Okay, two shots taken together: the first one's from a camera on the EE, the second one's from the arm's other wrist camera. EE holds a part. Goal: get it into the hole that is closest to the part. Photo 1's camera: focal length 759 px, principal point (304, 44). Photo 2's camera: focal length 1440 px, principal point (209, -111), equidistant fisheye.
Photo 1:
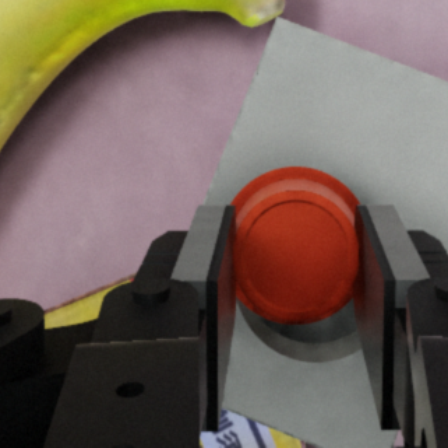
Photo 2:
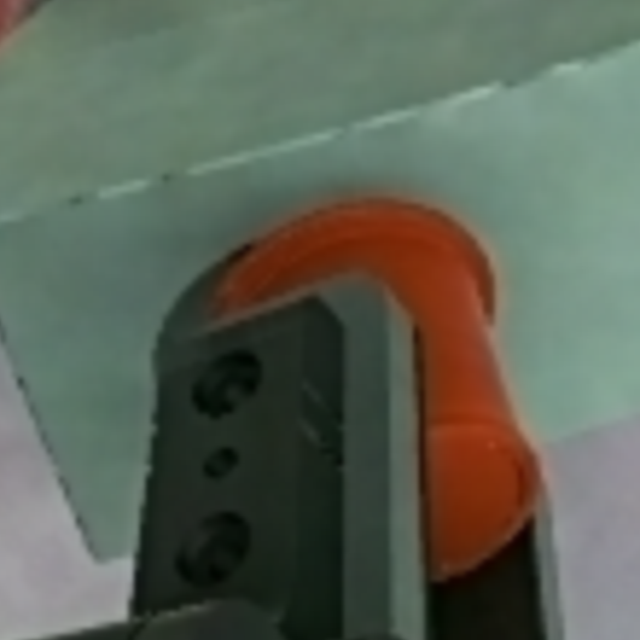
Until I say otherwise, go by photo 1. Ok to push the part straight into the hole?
No. Move the part 4.3 mm to the right and 6.6 mm toward the bottom of the picture. Then push it straight in.

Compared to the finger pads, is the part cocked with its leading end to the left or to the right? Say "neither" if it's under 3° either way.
neither

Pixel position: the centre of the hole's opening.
(316, 274)

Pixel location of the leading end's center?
(295, 243)

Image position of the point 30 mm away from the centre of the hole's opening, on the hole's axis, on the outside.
(320, 299)

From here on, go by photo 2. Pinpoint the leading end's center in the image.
(349, 318)

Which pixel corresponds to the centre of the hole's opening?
(310, 352)

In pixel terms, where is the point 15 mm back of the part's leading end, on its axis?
(388, 413)

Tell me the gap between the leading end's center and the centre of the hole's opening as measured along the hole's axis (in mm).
3.4 mm

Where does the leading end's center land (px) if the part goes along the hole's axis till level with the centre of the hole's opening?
(342, 298)

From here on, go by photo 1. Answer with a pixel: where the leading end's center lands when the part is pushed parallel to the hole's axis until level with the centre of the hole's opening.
(295, 242)
